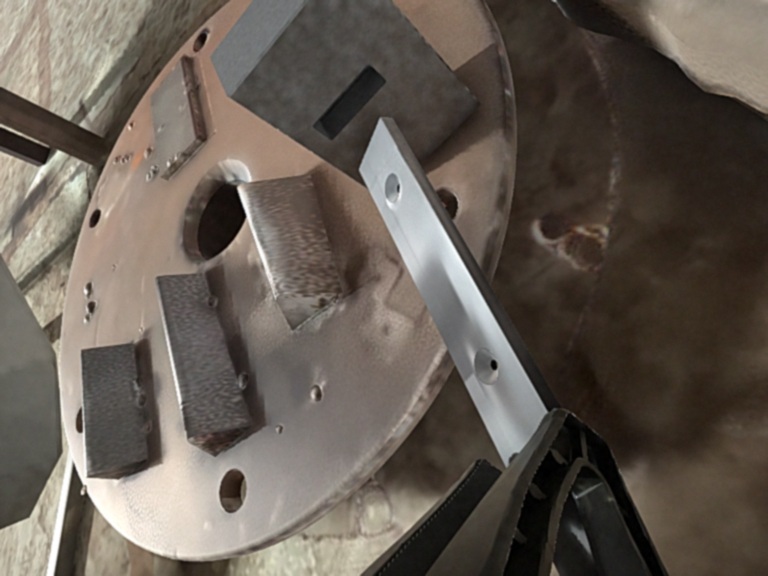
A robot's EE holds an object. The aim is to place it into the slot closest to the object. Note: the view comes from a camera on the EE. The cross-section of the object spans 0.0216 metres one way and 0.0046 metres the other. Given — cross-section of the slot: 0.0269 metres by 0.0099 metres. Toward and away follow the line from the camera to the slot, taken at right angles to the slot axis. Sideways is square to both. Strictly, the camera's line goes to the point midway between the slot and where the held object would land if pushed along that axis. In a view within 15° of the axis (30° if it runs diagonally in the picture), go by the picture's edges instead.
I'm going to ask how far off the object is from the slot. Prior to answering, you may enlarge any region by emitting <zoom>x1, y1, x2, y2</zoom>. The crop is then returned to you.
<zoom>190, 20, 530, 360</zoom>
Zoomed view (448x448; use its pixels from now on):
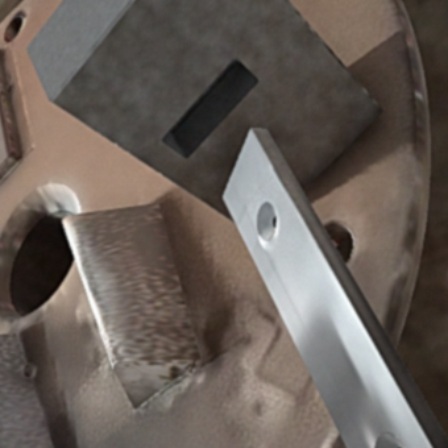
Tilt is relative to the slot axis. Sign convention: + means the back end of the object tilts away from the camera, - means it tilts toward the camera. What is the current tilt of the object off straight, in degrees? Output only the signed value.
+3
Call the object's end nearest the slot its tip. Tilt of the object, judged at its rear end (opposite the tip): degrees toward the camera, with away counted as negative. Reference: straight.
-3°
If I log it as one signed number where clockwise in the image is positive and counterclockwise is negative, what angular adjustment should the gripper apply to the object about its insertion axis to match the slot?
30°
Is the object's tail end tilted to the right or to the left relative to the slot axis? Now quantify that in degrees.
Left, 4°
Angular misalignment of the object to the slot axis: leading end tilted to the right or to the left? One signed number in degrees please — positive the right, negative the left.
4
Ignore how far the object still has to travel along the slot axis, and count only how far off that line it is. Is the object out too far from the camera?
Yes
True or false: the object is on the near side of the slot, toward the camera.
False
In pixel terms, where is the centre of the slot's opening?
(209, 110)
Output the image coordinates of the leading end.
(243, 163)
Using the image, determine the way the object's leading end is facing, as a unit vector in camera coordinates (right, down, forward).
[-0.36, -0.78, 0.51]
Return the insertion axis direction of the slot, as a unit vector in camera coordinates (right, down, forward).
[-0.40, -0.73, 0.56]
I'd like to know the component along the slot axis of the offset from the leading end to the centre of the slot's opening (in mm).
12.4 mm
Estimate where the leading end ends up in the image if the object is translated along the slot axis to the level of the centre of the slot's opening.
(224, 135)
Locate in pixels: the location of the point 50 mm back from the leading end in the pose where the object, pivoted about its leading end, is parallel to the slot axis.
(336, 301)
